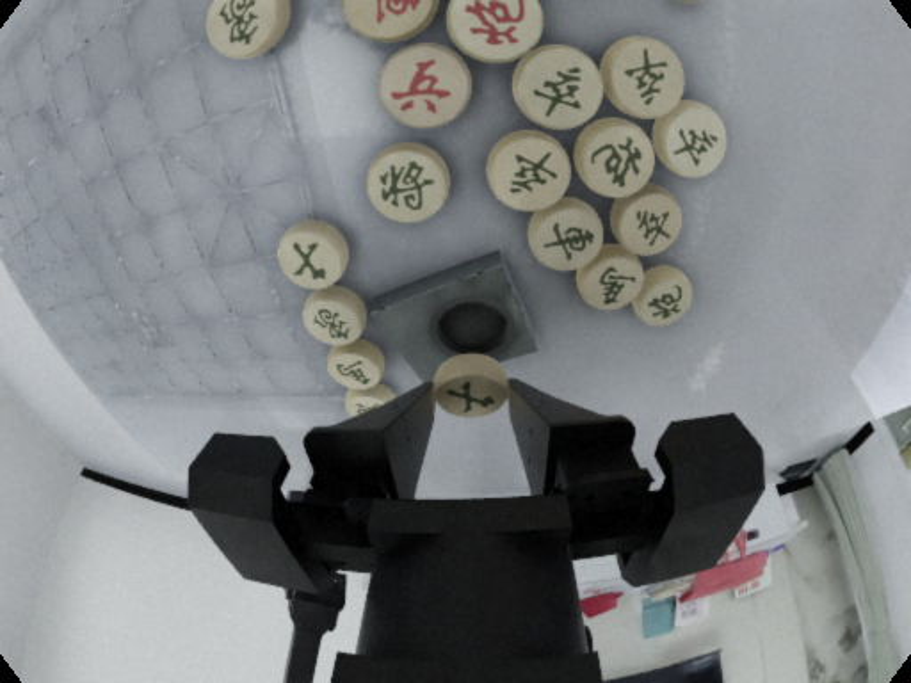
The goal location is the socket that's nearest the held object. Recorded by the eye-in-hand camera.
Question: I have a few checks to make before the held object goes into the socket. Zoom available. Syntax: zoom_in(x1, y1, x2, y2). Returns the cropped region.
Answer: zoom_in(380, 220, 560, 400)
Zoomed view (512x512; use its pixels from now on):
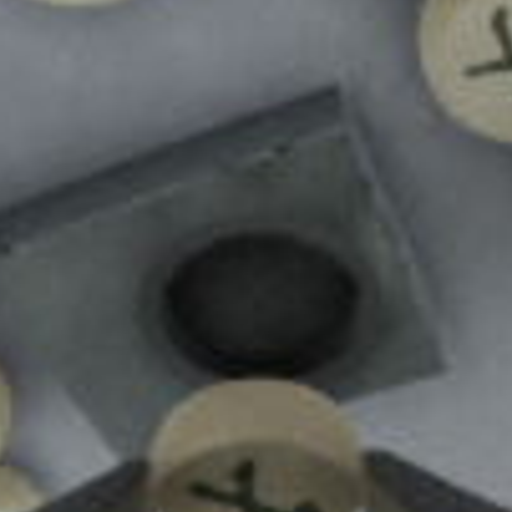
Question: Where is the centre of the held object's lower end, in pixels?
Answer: [256, 445]
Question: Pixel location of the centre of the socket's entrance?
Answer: [261, 313]
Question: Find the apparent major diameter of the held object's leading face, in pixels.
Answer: 200 px
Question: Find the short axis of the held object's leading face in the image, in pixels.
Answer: 130 px
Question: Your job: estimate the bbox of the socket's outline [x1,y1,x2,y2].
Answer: [159, 233, 361, 384]
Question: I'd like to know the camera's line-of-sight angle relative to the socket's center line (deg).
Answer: 42 deg
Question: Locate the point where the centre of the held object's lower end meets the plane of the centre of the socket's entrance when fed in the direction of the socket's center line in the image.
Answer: [256, 333]
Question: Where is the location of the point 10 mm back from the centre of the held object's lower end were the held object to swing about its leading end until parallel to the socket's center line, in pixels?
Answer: [256, 489]
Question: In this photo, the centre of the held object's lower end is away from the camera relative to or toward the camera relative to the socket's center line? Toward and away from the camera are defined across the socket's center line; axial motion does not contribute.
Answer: Away
